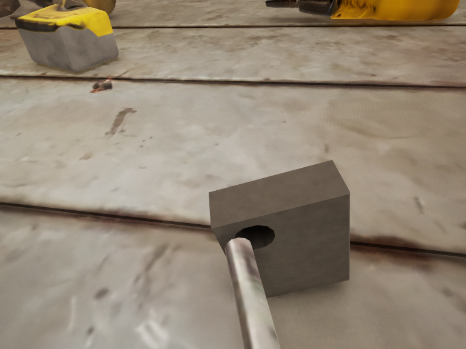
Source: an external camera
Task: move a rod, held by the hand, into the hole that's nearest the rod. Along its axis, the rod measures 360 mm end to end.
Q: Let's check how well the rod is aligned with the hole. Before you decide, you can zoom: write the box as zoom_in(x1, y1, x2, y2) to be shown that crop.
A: zoom_in(150, 190, 290, 330)
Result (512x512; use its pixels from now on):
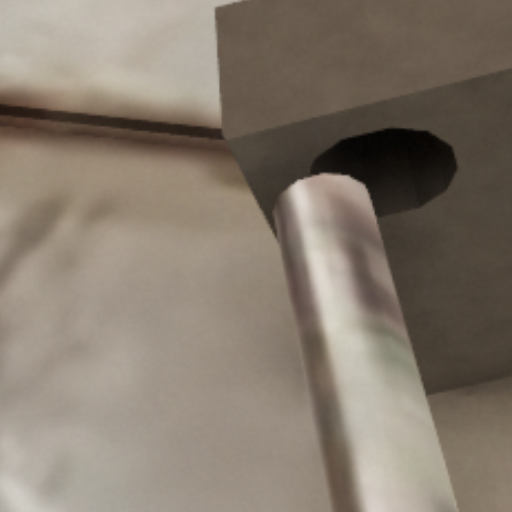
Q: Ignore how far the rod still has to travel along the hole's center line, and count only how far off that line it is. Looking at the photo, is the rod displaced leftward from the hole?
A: Yes
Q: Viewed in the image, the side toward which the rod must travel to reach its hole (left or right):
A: Right
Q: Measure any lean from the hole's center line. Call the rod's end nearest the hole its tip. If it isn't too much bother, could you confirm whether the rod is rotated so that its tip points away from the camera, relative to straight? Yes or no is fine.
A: Yes
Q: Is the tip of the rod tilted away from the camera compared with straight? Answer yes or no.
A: yes
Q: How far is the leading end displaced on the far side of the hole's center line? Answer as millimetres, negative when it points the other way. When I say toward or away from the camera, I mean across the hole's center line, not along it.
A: -4
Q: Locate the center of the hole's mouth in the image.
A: (382, 175)
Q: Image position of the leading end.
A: (322, 204)
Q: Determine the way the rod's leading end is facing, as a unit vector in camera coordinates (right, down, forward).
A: [-0.10, -0.61, 0.79]
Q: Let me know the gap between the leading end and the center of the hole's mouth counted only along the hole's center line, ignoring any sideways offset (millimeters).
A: 5
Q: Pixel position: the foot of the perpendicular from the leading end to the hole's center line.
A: (390, 219)
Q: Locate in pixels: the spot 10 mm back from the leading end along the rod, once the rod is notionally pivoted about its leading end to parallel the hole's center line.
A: (335, 299)
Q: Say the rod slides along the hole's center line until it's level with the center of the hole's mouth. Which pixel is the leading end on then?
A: (316, 160)
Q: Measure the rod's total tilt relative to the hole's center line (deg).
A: 4
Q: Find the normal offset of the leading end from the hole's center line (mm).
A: 8
